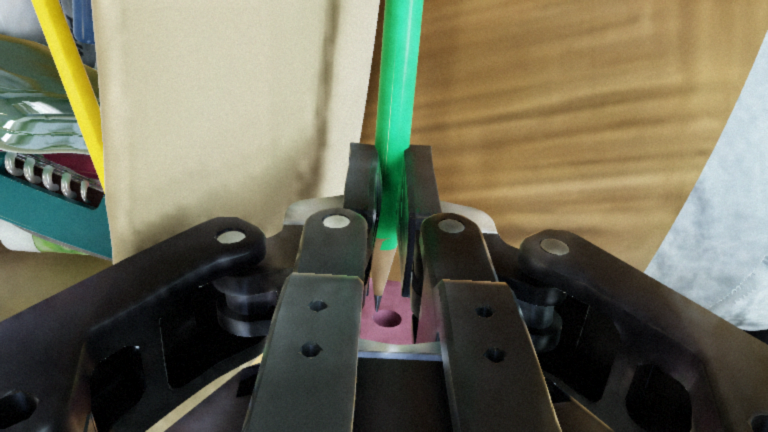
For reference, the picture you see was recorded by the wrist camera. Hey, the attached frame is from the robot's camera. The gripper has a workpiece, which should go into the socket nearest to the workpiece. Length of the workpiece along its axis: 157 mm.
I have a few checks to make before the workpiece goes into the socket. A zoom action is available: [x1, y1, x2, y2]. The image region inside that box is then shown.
[330, 210, 470, 350]
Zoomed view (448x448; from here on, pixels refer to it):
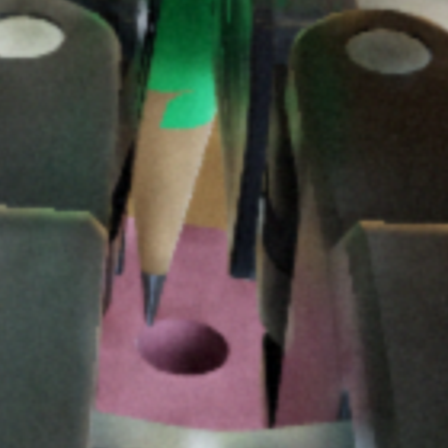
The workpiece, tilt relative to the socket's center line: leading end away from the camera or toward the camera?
Toward
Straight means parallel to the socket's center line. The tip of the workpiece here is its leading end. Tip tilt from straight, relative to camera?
4° toward the camera.
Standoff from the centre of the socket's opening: 2.0 mm
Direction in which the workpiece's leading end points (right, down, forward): [-0.08, 0.92, 0.40]
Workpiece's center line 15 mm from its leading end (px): (161, 176)
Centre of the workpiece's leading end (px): (149, 325)
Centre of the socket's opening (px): (182, 346)
